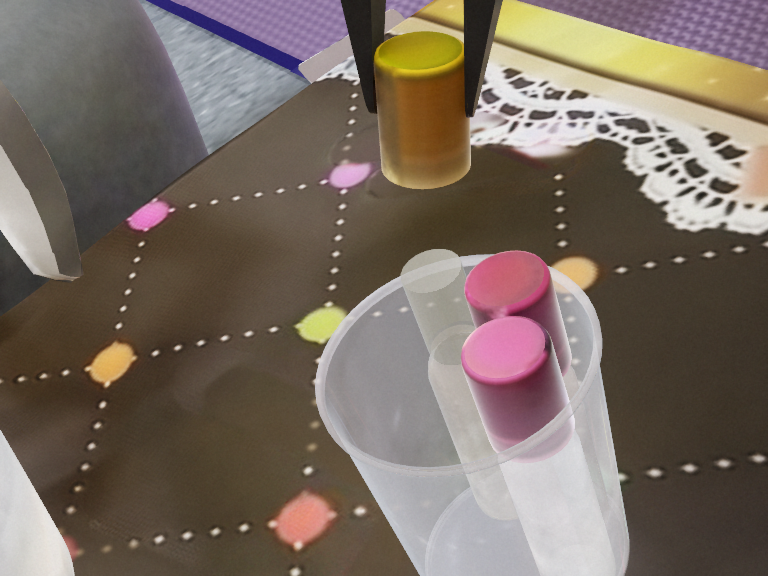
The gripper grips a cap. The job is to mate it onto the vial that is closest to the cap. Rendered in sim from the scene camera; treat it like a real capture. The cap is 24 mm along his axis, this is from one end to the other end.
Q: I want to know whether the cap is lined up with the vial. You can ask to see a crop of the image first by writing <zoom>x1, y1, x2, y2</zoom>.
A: <zoom>140, 0, 540, 400</zoom>
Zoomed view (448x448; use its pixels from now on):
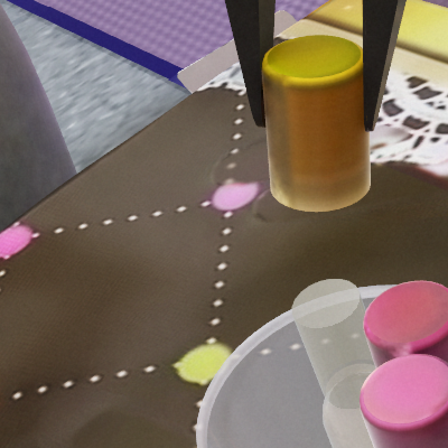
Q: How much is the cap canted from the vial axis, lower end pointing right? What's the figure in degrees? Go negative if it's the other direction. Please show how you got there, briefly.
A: Lower end at (320, 184)
20 mm back along its center line: (314, 76)
If it were straight, that would be at (287, 86)
The difference has a component of 29.0 px right
At about 6.33 px/mm, that's 29.0 / 6.33 = 4.6 mm
Its tail end leans asin(4.6 / 20) = 13° that way, so its lower end points left
=> -13
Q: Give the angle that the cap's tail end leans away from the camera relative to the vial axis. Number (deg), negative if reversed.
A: 3
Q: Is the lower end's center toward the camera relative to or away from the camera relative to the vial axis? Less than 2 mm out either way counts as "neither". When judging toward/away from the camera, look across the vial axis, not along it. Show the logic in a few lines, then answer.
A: Lower end at (320, 184), vial at (325, 302)
Gap along the axis ≈ 22.1 mm
Pushed straight on, it lands at (352, 280)
Its miss has a component of 12.1 px away from the camera
Scale that way ≈ 3.63 px/mm
Offset = 12.1 / 3.63 = 3.3 mm
=> Away
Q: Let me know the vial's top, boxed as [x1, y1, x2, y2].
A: [291, 278, 359, 327]
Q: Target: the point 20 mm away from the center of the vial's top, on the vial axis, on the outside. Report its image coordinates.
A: (294, 217)
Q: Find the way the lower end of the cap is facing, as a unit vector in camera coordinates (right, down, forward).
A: [0.07, 0.79, 0.61]
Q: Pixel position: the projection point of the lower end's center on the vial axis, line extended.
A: (291, 207)
